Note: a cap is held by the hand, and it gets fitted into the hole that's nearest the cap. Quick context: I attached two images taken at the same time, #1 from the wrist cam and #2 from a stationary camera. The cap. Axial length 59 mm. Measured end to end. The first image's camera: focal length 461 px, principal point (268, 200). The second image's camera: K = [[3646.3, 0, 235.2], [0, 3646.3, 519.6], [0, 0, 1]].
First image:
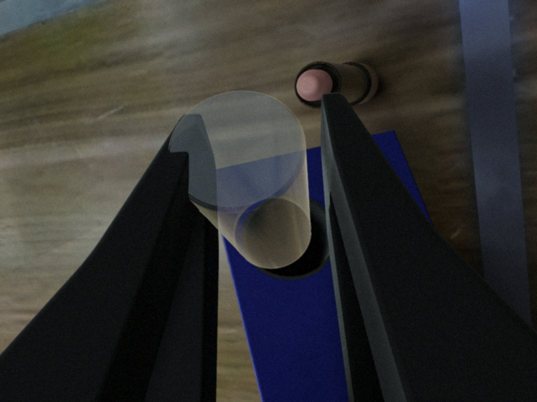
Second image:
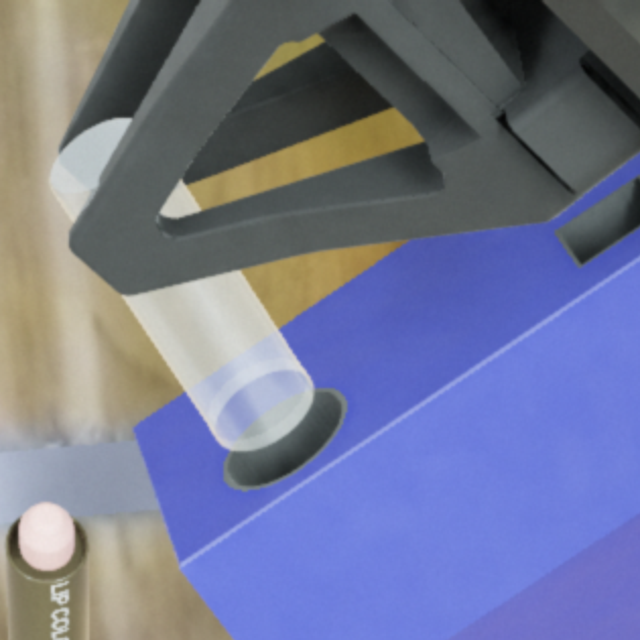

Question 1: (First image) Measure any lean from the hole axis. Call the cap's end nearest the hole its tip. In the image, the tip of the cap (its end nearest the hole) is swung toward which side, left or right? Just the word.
right
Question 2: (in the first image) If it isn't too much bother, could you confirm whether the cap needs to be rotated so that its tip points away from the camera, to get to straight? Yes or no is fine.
No
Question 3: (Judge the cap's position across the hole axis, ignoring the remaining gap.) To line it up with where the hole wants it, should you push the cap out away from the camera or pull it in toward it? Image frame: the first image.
Push out
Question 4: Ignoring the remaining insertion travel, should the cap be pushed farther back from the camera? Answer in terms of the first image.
Yes.
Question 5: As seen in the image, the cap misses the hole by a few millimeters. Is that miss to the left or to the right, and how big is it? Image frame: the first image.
To the left, 4.8 mm
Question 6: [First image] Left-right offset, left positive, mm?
4.8 mm
